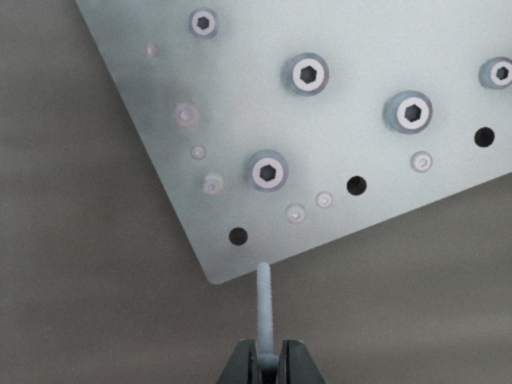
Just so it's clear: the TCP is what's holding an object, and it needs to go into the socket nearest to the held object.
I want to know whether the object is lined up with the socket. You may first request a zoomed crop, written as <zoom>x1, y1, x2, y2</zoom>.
<zoom>170, 160, 360, 350</zoom>
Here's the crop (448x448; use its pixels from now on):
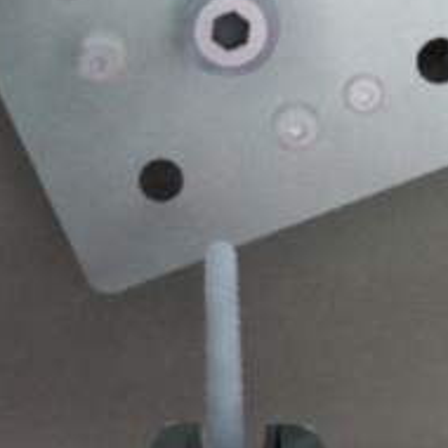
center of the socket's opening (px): [161, 180]
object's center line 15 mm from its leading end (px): [222, 339]
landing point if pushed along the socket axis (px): [214, 174]
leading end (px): [220, 251]

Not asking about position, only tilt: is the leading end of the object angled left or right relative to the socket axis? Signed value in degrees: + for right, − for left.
0.6

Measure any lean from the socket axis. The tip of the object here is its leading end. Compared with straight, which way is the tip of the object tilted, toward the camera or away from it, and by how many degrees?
Toward the camera, 13.2°

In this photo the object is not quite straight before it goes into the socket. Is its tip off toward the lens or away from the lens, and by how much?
Toward the lens, 13.2°
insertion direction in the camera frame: [-0.01, -0.23, 0.97]
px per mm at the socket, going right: 7.6
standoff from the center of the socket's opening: 27.5 mm

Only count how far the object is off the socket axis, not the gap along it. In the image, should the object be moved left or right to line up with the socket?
Left

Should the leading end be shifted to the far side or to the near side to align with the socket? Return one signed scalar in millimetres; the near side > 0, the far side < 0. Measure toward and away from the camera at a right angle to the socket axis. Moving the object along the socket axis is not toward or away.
-0.9

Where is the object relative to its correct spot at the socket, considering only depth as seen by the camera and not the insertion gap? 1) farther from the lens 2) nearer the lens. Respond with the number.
2
